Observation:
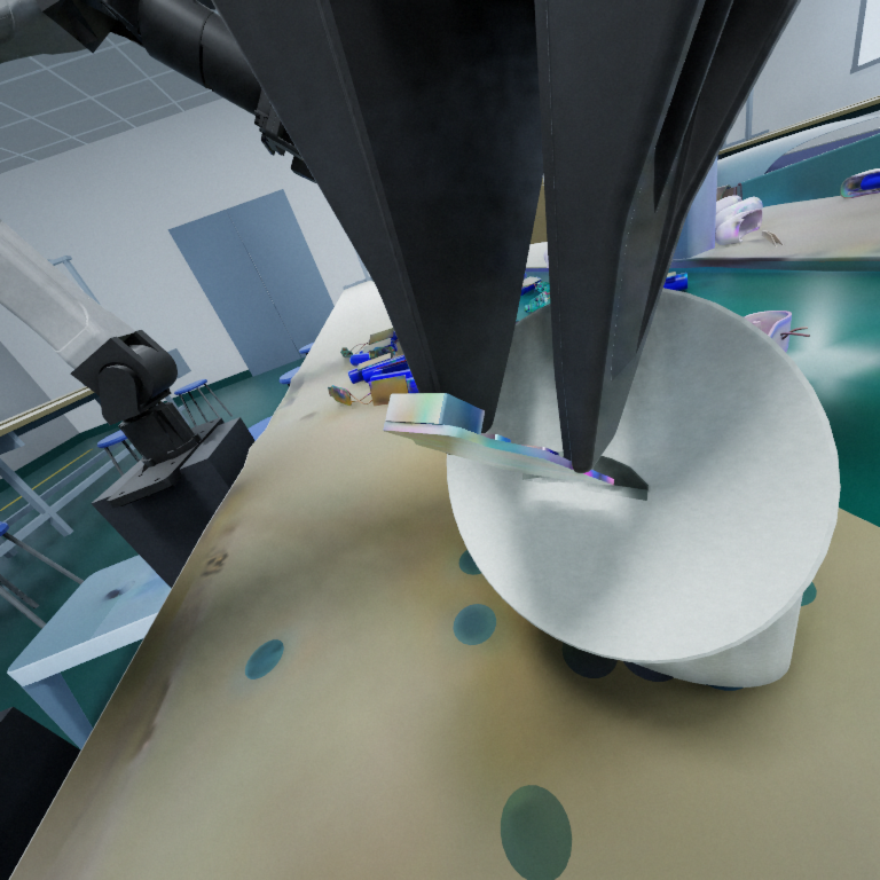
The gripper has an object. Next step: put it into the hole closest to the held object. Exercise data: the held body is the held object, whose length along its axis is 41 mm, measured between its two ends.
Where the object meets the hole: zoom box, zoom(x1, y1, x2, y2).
zoom(350, 380, 720, 750)
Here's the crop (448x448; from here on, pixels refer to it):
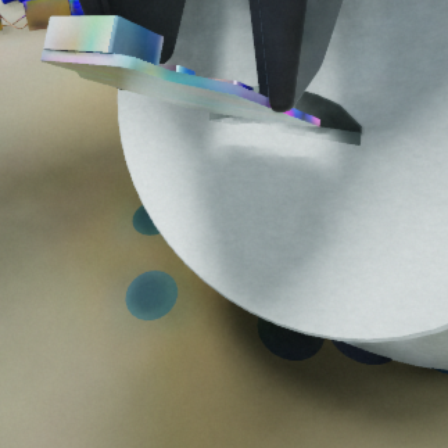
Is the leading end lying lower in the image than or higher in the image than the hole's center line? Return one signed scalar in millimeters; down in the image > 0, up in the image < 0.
0.1
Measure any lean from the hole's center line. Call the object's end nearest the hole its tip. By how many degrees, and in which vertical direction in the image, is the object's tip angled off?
11° down
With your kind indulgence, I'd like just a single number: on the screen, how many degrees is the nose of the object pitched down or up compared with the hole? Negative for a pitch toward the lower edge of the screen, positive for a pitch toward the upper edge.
-11°
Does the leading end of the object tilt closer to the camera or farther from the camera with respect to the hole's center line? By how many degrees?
4° farther
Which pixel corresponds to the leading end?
(256, 113)
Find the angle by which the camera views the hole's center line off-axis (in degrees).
23
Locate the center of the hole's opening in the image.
(277, 109)
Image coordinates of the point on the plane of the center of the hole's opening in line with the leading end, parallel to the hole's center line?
(275, 110)
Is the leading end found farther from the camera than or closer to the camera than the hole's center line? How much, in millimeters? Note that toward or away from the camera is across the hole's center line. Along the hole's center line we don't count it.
0.4 mm farther
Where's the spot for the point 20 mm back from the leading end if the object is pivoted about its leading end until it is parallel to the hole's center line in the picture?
(185, 123)
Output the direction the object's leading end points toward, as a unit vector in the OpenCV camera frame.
[0.64, 0.20, 0.74]
